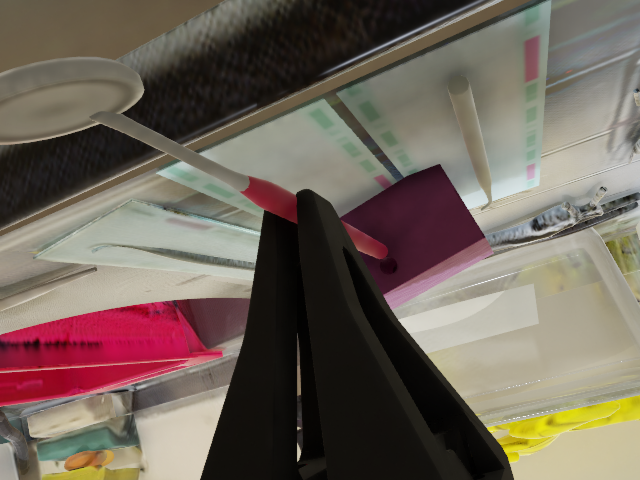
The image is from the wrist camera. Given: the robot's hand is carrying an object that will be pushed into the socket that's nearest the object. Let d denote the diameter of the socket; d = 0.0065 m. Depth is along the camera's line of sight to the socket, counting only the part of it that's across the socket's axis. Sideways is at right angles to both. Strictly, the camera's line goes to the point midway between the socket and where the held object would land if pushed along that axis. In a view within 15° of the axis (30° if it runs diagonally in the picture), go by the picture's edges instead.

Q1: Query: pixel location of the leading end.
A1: [381, 251]

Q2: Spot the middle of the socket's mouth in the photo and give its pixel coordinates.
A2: [388, 265]

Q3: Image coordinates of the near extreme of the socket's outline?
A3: [396, 269]

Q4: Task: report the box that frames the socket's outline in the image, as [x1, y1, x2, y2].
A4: [379, 256, 397, 274]

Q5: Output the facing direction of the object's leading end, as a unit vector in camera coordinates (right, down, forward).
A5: [0.38, 0.15, 0.91]

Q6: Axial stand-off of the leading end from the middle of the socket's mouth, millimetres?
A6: 1.6 mm

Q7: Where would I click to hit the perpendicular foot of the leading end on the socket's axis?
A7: [387, 265]

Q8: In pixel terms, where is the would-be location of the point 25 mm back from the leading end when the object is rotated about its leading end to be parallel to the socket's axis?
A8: [360, 241]

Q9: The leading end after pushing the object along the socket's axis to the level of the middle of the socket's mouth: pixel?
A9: [382, 252]

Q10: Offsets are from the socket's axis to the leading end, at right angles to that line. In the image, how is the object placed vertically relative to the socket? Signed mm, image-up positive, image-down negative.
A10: +3.3 mm

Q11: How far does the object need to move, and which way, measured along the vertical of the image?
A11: 3.3 mm toward the bottom

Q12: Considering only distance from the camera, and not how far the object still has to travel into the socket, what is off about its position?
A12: It is too far from the camera

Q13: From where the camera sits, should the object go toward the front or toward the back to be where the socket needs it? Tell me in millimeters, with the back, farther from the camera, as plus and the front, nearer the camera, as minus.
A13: -4.2 mm

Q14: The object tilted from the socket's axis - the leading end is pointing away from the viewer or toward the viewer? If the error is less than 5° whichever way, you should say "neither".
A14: neither

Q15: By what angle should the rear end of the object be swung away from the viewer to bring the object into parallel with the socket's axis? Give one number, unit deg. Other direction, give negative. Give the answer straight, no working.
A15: -1

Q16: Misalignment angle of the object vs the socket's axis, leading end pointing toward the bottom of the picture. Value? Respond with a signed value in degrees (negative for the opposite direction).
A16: 0

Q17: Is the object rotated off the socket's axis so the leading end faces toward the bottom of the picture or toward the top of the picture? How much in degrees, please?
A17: 0°
